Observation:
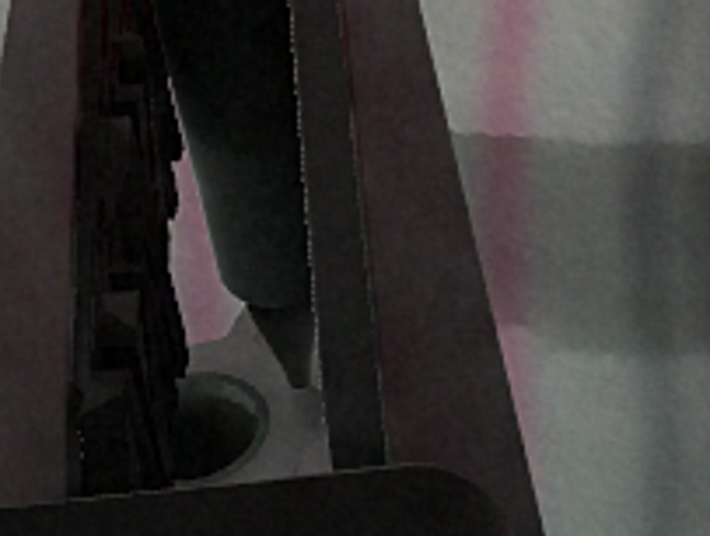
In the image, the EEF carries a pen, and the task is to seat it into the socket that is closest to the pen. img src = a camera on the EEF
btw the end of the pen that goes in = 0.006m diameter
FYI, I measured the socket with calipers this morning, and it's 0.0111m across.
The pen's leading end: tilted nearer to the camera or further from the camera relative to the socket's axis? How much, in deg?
Further, 16 degrees

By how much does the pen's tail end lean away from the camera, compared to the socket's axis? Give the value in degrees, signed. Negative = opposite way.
-16

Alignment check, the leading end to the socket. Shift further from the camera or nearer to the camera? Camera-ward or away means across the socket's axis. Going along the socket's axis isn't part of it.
Nearer

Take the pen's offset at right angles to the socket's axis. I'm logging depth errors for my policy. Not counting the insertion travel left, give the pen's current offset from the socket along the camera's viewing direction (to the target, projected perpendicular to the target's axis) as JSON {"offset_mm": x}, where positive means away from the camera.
{"offset_mm": 2.0}
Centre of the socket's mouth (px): [190, 429]
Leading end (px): [299, 378]
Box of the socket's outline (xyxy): [123, 380, 258, 481]
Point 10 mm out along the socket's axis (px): [168, 329]
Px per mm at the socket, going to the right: 12.4
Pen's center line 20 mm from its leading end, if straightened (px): [258, 175]
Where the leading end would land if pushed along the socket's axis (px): [300, 384]
